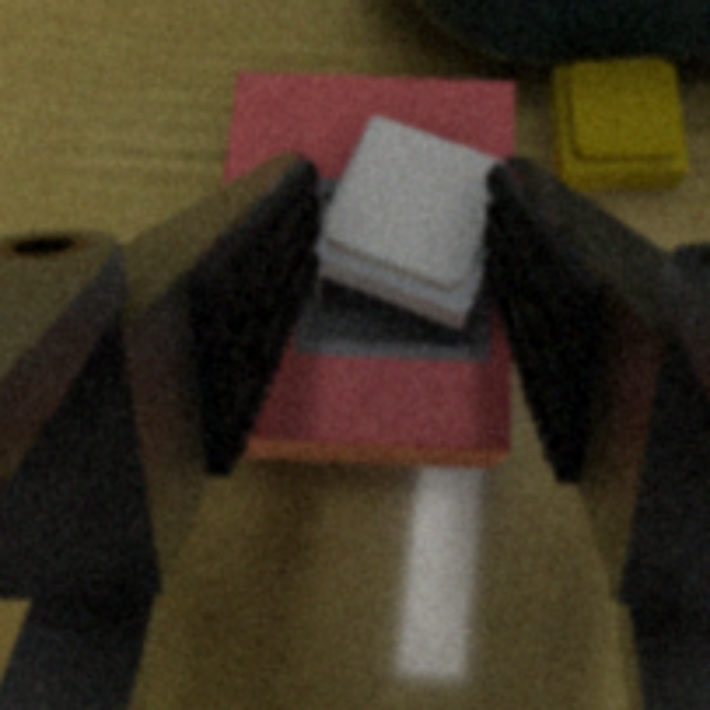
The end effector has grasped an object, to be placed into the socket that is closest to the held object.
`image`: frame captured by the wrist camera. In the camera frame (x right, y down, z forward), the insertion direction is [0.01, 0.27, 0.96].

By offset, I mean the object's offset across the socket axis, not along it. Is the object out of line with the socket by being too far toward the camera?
No
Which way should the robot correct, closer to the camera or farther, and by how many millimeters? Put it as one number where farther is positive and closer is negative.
-5 mm
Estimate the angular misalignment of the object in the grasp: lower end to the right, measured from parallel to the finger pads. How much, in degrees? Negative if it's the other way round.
1
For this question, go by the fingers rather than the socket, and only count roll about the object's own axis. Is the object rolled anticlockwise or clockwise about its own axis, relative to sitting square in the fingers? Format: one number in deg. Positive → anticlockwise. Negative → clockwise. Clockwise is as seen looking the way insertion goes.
-22
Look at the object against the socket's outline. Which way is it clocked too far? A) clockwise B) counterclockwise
A
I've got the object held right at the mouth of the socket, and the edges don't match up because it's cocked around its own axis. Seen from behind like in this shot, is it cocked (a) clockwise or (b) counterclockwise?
a
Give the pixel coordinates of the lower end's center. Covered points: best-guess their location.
[416, 232]
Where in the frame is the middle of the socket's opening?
[396, 266]
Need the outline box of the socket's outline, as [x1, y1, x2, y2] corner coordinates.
[310, 191, 478, 346]
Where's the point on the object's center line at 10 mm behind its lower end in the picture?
[417, 208]
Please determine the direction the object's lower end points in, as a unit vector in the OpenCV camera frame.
[0.00, 0.27, 0.96]
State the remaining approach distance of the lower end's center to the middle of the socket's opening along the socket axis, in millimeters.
5 mm
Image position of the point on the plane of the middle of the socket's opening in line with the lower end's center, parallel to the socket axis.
[416, 242]
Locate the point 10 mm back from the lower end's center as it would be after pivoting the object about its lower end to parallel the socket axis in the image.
[416, 209]
